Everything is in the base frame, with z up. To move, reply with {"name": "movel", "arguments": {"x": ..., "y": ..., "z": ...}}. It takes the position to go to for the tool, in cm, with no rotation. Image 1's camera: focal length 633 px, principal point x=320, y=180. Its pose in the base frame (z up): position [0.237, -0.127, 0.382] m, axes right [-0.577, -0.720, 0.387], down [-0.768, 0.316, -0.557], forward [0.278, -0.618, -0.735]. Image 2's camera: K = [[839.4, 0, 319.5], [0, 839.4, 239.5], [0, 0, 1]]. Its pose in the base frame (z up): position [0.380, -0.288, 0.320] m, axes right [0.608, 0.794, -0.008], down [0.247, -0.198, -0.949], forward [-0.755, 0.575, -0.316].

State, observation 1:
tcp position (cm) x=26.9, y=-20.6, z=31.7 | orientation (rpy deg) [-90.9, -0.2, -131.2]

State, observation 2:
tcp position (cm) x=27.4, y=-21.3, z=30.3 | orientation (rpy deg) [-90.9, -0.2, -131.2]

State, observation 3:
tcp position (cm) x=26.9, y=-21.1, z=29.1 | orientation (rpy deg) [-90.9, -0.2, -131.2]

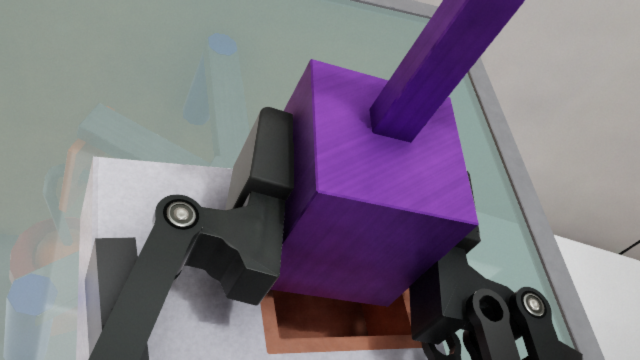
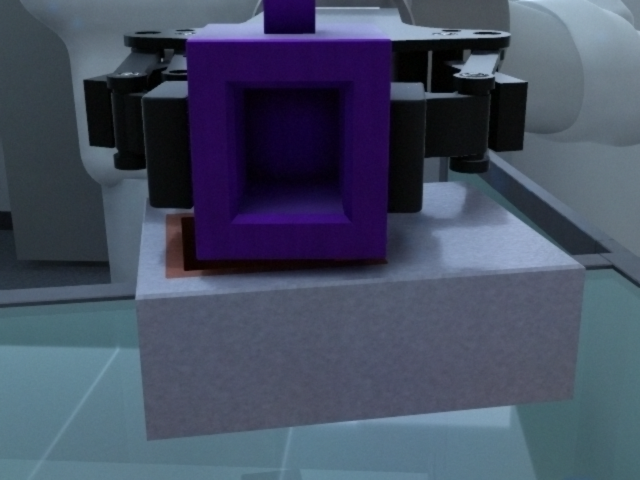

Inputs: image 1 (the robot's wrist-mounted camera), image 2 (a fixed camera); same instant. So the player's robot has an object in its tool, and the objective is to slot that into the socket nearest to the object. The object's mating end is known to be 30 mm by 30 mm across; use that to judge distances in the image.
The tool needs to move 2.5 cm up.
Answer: {"name": "movel", "arguments": {"x": 26.9, "y": -21.1, "z": 31.6}}
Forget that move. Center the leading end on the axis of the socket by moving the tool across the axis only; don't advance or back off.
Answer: {"name": "movel", "arguments": {"x": 26.1, "y": -21.1, "z": 29.1}}
